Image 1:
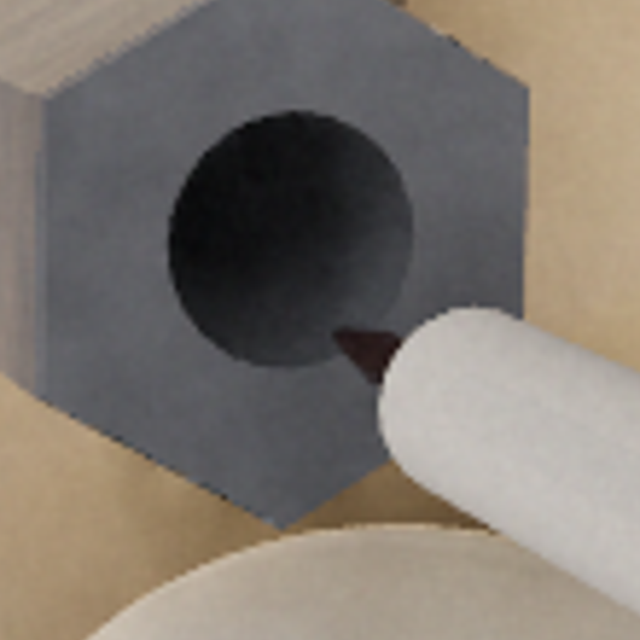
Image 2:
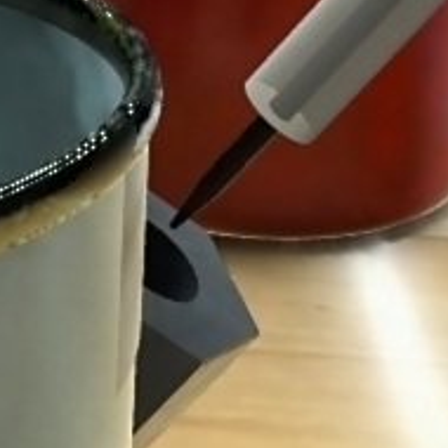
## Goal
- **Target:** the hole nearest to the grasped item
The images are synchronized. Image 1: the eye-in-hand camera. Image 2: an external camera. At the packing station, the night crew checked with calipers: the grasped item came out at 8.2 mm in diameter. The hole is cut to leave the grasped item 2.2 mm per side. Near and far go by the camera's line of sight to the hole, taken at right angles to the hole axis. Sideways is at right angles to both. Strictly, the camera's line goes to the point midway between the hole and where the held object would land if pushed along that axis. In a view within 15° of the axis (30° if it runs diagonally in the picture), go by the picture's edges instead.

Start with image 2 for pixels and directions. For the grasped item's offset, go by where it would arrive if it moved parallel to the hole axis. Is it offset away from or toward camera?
Toward
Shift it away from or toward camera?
Away
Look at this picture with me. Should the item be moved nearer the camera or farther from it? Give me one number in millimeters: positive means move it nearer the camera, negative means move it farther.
-3.7 mm
